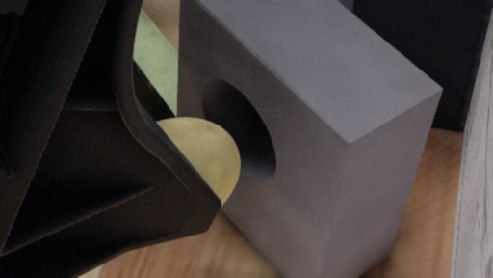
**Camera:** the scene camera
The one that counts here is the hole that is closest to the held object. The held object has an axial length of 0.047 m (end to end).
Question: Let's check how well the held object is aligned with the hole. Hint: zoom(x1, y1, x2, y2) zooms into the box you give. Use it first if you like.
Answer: zoom(100, 28, 350, 278)
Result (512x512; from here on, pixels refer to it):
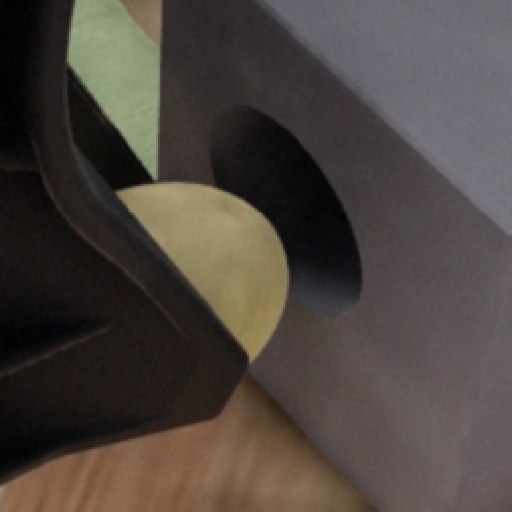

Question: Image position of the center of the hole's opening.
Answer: [282, 211]

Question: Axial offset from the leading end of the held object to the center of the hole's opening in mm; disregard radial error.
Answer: 2.5 mm

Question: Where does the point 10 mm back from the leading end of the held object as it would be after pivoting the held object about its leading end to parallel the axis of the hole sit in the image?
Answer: [213, 267]

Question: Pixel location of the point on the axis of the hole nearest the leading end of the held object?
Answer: [269, 218]

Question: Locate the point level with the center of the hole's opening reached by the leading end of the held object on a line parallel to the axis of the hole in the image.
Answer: [281, 230]

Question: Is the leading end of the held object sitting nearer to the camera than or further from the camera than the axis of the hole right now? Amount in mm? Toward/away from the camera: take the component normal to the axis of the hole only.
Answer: further, 3.2 mm

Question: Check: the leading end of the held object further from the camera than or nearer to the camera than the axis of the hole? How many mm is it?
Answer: further, 3.2 mm

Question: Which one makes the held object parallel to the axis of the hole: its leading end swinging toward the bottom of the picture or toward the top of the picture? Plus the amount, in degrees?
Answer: up, 1°

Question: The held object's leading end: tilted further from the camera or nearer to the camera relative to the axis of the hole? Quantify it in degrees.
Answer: further, 3°

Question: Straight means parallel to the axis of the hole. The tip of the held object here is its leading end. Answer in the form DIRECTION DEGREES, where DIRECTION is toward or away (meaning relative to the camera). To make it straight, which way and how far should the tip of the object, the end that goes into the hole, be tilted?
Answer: toward 3
